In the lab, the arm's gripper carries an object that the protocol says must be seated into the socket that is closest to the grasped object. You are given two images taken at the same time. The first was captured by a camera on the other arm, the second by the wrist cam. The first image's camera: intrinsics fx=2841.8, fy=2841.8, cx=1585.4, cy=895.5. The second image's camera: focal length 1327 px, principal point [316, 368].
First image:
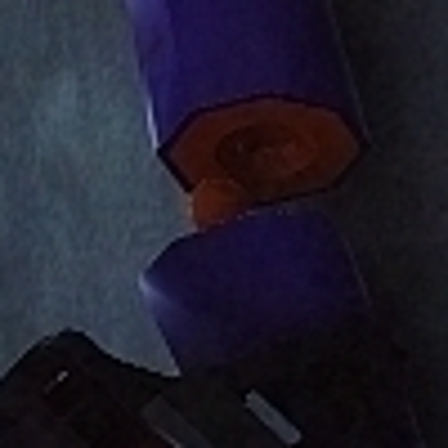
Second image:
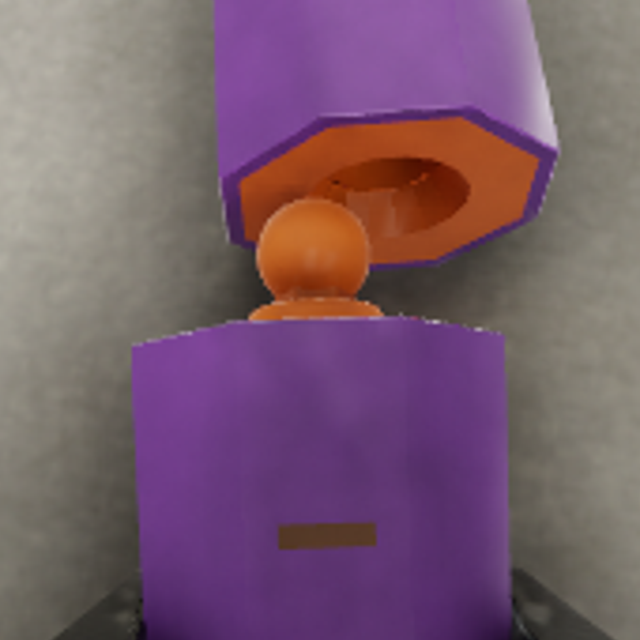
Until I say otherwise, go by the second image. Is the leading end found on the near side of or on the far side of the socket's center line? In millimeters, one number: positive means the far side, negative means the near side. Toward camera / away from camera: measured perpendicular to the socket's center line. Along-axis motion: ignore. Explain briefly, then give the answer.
The second image: leading end at [311, 200], socket at [386, 199]
The first image: leading end at [210, 183], socket at [265, 150]
Let g be the gap along the axis, d the offset away from the second image's camera, and s the offset to the right in the second image
s ≈ -7.5 mm
In the second image it looks -0.8 mm out along the axis: 0.89 g + 0.46 d + 0.01 s = -0.8
In the first image it looks -10.4 mm across the axis (right is positive): 0.89 d + 0.46 s = -10.4
Solving: g = 3.2 mm, d = -7.8 mm
=> -7.8
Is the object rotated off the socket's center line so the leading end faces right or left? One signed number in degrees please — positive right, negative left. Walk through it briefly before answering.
Leading end at [311, 200]
30 mm back along its center line: [322, 509]
If it were straight, that would be at [340, 497]
The difference has a component of 21.3 px left
At about 10.88 px/mm, that's 21.3 / 10.88 = 2.0 mm
Its rear end leans asin(2.0 / 30) = 4° that way, so its leading end points right
=> 4
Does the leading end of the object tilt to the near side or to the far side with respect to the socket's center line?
Near side
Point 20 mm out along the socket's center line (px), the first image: [289, 245]
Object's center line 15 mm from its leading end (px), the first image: [242, 257]
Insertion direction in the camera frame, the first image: [-0.32, -0.92, 0.24]
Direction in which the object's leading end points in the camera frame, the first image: [-0.41, -0.91, 0.04]
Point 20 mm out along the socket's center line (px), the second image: [408, 379]
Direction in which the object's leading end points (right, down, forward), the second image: [-0.03, -0.99, 0.15]
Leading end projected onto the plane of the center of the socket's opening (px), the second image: [308, 170]
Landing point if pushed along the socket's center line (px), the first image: [206, 167]
